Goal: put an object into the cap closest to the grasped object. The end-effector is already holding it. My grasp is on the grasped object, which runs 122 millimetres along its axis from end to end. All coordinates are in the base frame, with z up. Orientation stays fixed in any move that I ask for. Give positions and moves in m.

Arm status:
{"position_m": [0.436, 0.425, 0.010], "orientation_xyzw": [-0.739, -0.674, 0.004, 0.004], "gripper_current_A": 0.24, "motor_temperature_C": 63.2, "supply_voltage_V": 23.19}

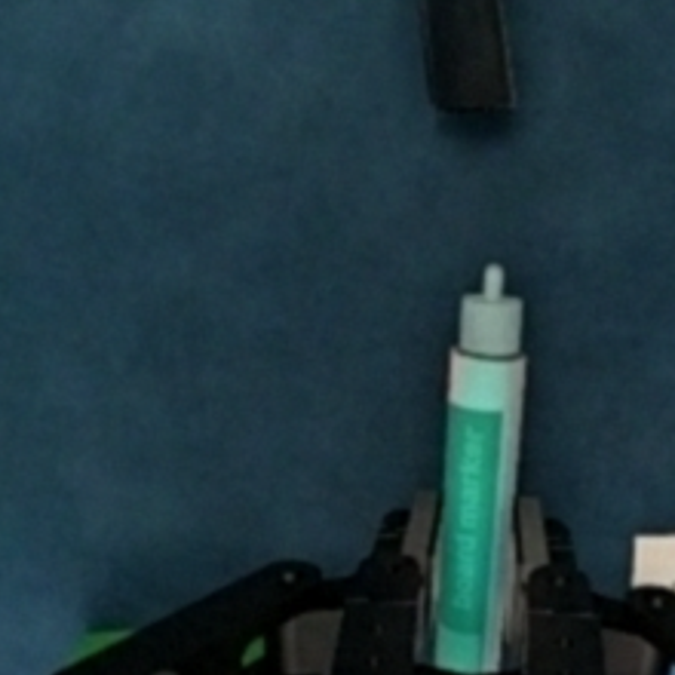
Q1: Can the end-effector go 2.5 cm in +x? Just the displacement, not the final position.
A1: [0.025, 0.000, 0.000]
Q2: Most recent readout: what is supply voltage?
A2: 23.19 V
